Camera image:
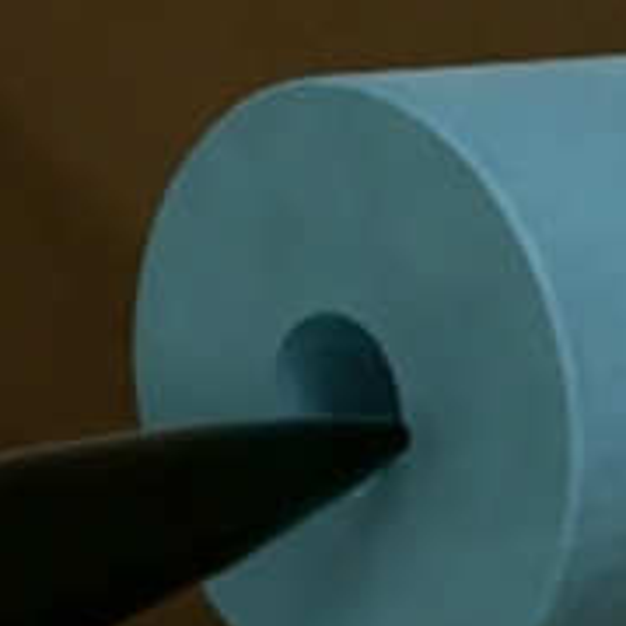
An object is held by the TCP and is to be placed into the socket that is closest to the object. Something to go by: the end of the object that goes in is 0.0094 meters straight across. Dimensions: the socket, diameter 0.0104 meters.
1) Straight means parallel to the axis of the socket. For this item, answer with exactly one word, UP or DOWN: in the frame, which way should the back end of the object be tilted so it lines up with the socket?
UP

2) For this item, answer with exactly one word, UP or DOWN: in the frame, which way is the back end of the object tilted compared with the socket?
DOWN

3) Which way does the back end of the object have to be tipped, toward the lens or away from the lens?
Away from the lens

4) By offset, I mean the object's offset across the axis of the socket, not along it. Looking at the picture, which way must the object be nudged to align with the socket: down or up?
Up

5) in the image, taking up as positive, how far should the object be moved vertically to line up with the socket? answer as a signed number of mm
+2.3 mm

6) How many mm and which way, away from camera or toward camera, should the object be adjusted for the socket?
5.4 mm away from the camera.

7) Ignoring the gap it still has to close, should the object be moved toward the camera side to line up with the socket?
No
